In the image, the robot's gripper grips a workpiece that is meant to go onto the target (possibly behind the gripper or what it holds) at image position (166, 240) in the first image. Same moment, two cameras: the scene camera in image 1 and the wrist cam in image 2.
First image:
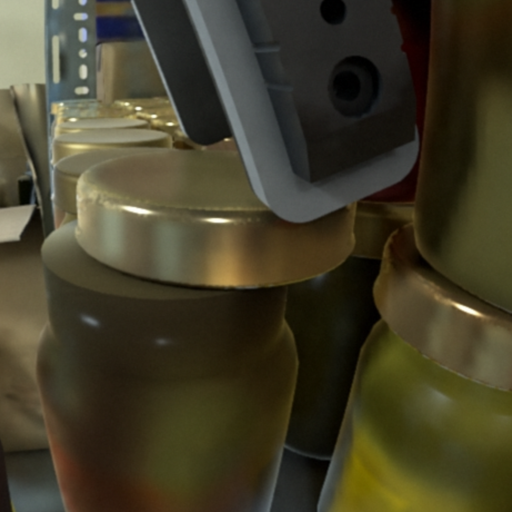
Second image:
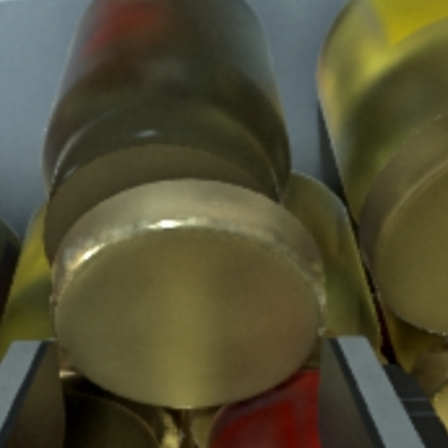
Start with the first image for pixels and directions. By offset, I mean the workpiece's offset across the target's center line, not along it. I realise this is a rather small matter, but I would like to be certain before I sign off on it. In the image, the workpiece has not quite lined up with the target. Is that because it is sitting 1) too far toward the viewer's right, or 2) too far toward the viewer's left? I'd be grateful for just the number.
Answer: 1
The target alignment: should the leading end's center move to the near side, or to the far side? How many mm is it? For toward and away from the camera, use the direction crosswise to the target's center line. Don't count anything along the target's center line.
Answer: Near side, 5.9 mm
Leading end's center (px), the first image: (215, 228)
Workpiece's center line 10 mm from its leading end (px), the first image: (217, 175)
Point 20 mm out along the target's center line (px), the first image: (166, 124)
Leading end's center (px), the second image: (188, 289)
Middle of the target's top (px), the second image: (164, 249)
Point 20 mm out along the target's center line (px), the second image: (160, 333)
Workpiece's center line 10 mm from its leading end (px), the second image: (188, 329)
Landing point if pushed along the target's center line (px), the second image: (188, 288)
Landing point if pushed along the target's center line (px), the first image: (215, 230)
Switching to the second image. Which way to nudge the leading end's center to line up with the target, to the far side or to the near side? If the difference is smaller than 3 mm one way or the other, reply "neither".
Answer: Near side
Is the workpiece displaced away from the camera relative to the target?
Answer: Yes
